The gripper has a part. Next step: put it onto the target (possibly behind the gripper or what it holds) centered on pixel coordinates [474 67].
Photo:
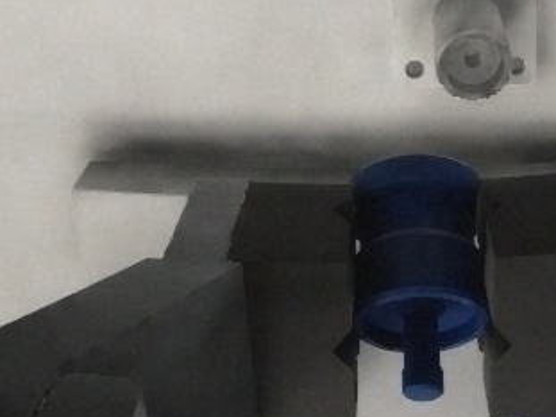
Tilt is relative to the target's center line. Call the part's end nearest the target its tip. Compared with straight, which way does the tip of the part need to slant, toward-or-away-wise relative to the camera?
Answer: Away from the camera
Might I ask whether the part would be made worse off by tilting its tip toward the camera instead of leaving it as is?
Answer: Yes
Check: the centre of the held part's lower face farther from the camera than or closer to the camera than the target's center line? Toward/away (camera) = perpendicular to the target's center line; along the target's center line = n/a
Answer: Farther
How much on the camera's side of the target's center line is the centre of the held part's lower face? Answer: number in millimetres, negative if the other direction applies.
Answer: -7.6
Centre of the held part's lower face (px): (415, 193)
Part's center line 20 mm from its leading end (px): (422, 378)
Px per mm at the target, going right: 9.5
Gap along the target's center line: 12.3 mm
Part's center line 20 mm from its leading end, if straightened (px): (418, 316)
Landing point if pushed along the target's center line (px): (413, 137)
